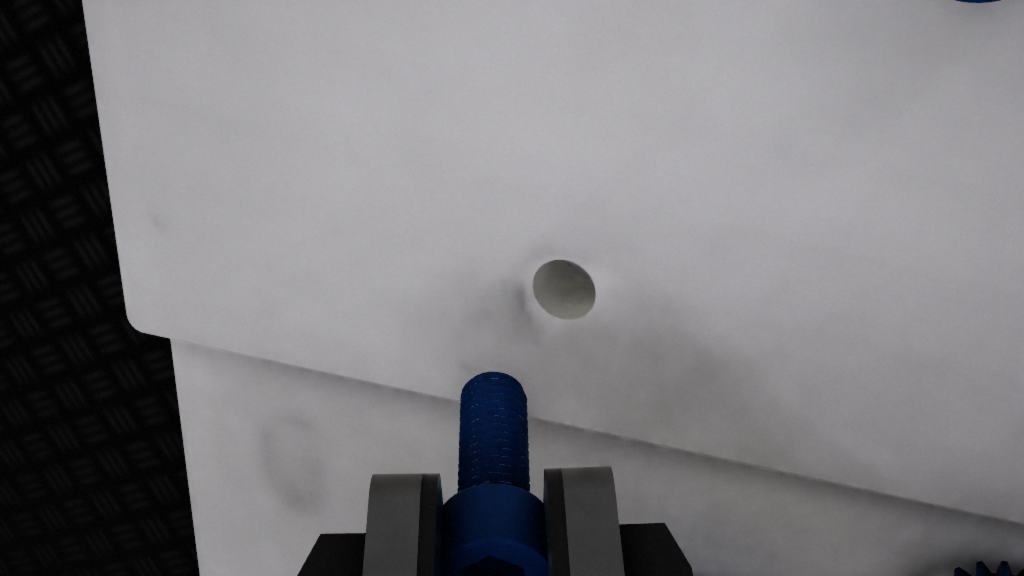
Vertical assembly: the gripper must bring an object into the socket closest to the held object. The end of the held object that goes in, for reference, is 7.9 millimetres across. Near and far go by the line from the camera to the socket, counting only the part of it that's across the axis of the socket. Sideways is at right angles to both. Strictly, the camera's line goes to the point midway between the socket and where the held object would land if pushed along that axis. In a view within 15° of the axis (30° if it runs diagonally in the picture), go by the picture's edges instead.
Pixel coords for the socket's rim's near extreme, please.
(580, 268)

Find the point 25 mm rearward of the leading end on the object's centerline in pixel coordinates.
(493, 559)

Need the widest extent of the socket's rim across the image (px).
65 px

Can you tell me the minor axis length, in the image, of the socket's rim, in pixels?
55 px

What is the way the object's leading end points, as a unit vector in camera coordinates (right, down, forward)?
[-0.01, -0.60, 0.80]

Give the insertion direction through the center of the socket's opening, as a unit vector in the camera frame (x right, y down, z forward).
[0.35, -0.41, 0.84]

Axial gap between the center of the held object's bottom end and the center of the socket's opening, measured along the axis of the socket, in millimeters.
27.2 mm

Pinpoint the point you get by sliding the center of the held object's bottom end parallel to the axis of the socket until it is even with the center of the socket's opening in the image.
(564, 301)

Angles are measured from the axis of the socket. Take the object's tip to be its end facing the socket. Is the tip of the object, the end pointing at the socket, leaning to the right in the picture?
No

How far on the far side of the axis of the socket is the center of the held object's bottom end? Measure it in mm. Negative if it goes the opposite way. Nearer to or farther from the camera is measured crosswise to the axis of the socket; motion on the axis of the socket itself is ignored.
+1.3

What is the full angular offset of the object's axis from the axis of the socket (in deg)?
23.7 deg
